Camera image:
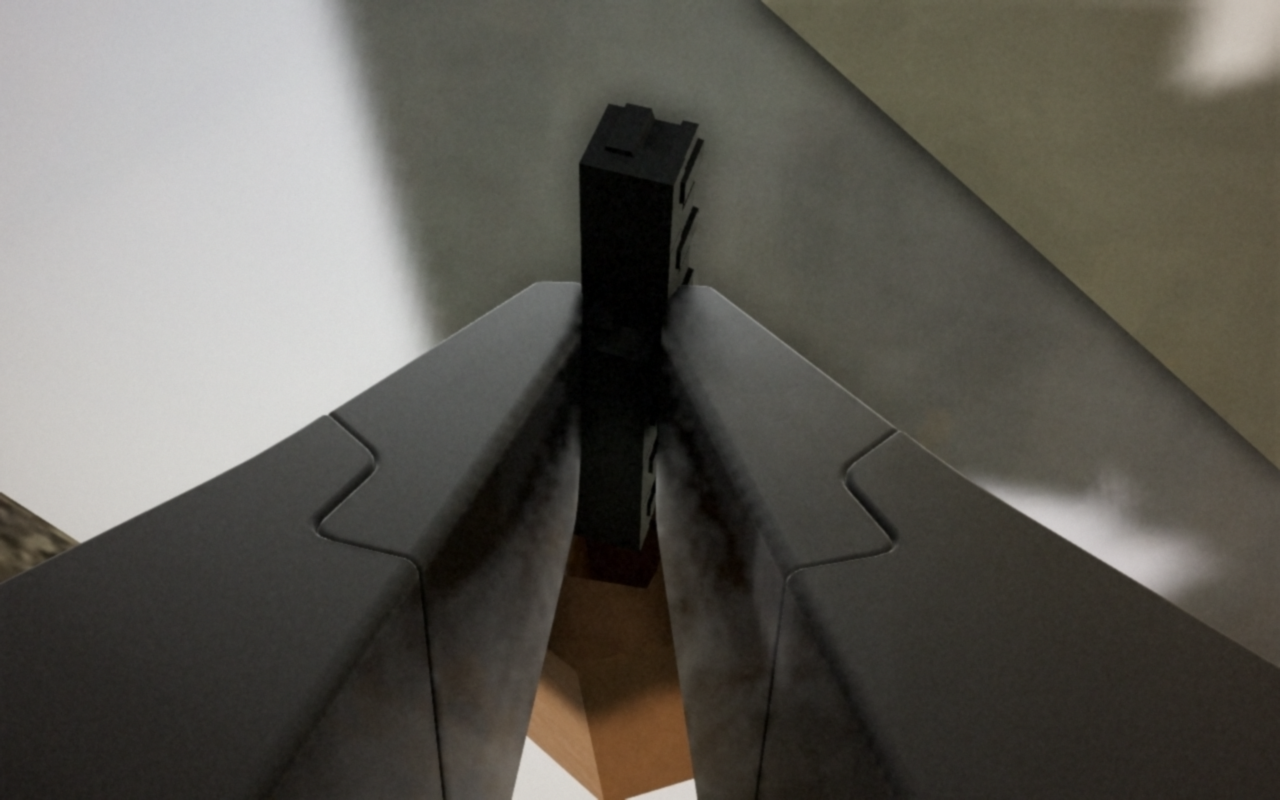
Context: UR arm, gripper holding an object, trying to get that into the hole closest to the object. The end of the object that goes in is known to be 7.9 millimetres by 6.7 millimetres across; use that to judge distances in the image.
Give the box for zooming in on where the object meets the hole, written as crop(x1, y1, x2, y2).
crop(390, 320, 770, 700)
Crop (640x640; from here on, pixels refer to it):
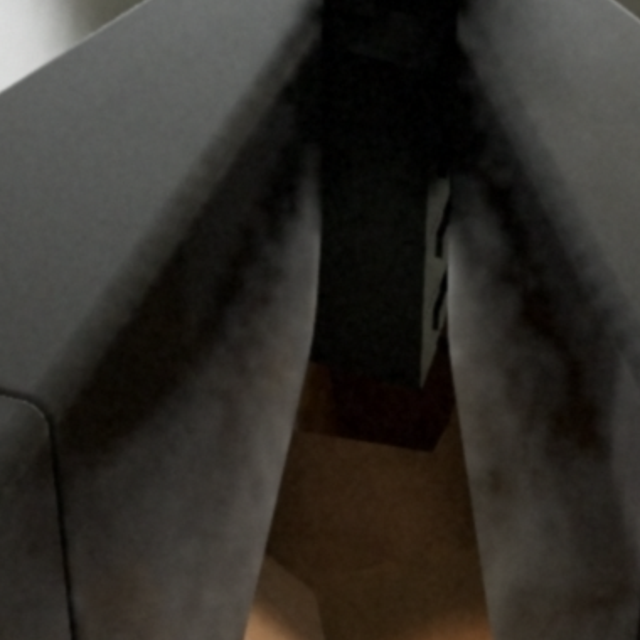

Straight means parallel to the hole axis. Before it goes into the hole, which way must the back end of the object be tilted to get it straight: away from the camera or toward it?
The back end must be tilted 6.1° away from the camera.

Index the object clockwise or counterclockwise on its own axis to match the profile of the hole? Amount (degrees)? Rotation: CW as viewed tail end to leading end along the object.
counterclockwise, 3.5 degrees

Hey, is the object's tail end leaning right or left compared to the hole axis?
right

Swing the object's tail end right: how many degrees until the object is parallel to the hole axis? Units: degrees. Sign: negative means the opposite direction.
-4.9

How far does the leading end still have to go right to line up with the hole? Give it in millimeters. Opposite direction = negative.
-0.4

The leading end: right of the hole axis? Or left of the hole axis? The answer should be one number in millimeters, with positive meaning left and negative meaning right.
-0.4

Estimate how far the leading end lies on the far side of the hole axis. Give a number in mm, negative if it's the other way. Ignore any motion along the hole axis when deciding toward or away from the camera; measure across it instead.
+2.3

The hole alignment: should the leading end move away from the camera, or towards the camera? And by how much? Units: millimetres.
towards, 2.3 mm

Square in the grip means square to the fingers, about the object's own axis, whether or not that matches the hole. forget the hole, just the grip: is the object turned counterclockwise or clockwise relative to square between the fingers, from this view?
clockwise

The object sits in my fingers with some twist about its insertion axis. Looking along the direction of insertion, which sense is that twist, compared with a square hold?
Clockwise

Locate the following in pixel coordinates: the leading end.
(378, 329)

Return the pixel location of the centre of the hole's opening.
(378, 383)

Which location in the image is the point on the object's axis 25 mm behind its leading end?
(382, 43)

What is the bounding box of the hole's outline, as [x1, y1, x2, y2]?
[281, 316, 473, 454]

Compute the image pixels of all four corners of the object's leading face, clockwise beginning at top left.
(337, 265), (455, 297), (420, 396), (298, 361)

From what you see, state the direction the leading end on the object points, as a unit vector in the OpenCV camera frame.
[-0.02, 0.61, 0.79]

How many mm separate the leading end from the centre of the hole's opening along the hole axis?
1.8 mm

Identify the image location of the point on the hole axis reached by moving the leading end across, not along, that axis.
(375, 363)

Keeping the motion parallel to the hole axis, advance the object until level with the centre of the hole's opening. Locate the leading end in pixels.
(381, 349)

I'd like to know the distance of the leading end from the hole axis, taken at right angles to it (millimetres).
2.4 mm
